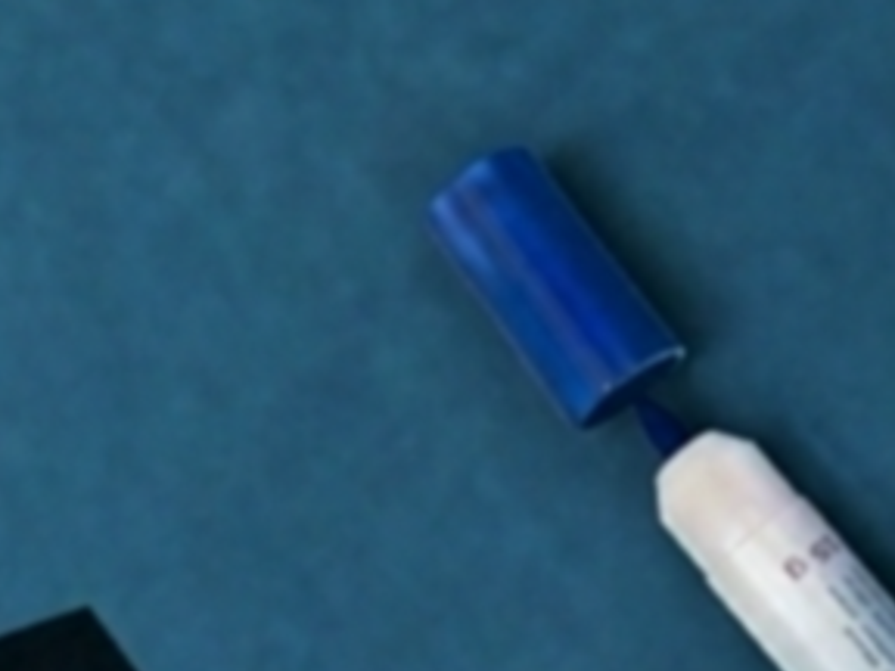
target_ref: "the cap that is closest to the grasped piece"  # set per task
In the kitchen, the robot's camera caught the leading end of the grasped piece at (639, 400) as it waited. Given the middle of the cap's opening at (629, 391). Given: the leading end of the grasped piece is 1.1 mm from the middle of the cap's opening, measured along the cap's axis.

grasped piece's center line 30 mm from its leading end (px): (812, 606)
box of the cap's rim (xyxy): [580, 352, 679, 430]
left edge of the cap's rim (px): (580, 429)
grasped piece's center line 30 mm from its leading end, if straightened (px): (802, 615)
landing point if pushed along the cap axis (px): (633, 393)
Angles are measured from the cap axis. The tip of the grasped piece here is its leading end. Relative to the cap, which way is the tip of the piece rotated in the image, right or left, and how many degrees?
Left, 3 degrees
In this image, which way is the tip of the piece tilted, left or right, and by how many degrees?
Left, 3 degrees
